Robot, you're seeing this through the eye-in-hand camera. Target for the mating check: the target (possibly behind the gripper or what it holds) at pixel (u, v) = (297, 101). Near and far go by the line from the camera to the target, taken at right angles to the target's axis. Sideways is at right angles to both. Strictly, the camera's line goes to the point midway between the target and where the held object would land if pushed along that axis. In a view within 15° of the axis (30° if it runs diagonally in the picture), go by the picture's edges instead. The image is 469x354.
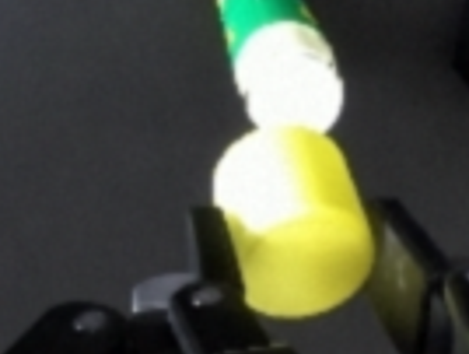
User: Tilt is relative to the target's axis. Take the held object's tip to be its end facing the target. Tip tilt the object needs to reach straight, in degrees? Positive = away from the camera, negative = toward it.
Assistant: +10.3°

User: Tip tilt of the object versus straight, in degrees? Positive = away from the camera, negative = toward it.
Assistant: -10.3°

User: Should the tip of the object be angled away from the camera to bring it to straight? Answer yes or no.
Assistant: yes

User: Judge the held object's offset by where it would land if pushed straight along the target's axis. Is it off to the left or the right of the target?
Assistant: left

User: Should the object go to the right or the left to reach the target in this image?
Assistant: The right

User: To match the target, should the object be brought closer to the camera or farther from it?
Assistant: Closer

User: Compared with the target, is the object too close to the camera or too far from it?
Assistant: Too far

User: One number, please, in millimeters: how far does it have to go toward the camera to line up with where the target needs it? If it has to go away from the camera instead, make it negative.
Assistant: +2.3 mm
